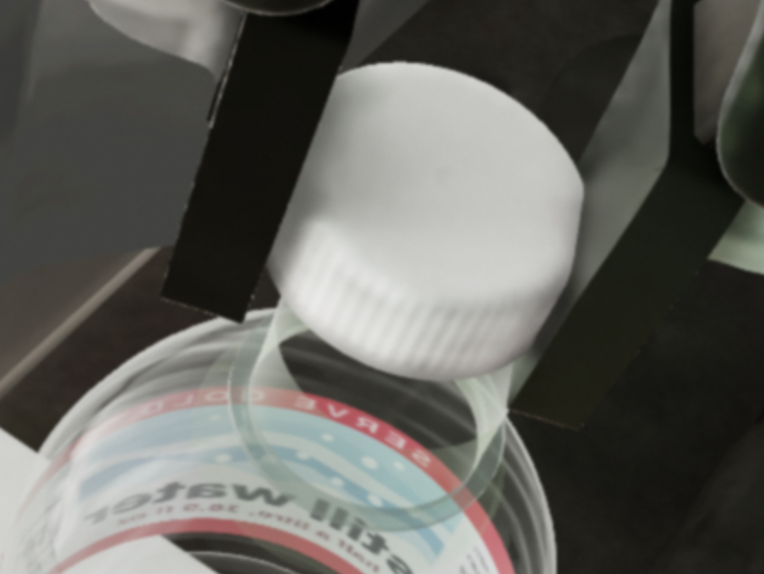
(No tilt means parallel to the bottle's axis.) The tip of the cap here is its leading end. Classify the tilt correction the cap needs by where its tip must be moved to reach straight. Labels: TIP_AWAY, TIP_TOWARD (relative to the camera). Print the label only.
TIP_TOWARD
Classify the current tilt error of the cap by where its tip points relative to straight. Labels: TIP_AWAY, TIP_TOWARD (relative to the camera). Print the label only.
TIP_AWAY
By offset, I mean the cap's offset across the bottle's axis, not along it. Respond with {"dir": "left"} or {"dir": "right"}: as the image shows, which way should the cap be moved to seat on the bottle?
{"dir": "right"}
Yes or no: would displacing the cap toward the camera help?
Yes
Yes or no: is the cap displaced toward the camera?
No
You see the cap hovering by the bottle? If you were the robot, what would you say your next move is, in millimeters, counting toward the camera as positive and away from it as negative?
+1.1 mm
